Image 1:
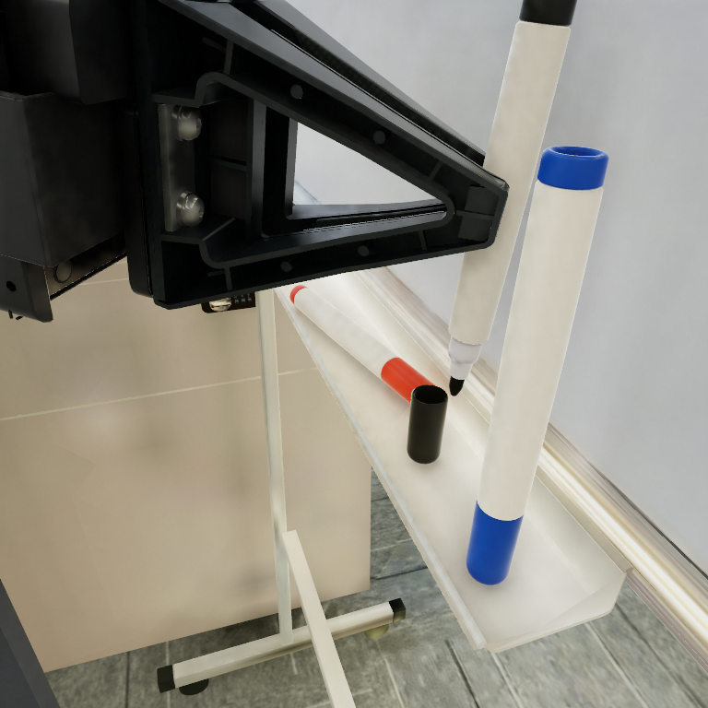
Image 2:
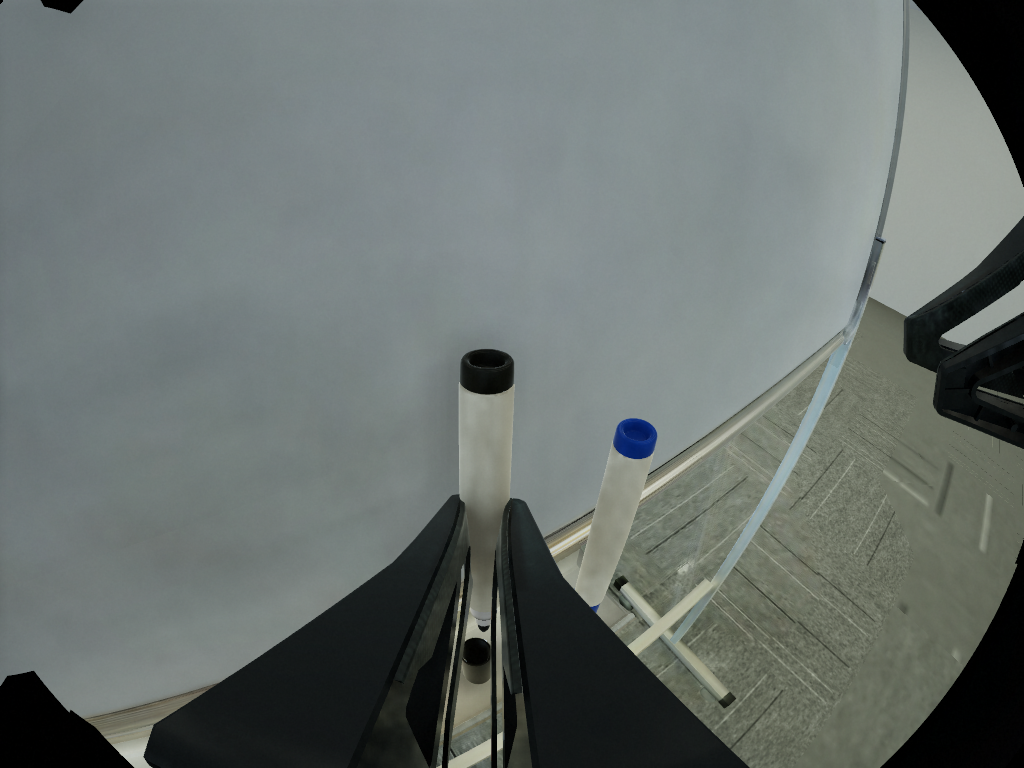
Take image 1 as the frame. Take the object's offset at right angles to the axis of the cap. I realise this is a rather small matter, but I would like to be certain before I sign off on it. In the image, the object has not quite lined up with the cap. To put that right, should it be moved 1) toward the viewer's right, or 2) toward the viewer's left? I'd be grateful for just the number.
2

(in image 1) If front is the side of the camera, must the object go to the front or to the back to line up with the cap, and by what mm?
To the back, 2.9 mm.

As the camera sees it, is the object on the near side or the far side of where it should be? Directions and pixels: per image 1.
the near side

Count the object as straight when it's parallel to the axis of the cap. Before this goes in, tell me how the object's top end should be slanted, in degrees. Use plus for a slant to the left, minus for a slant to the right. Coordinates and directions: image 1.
+6°
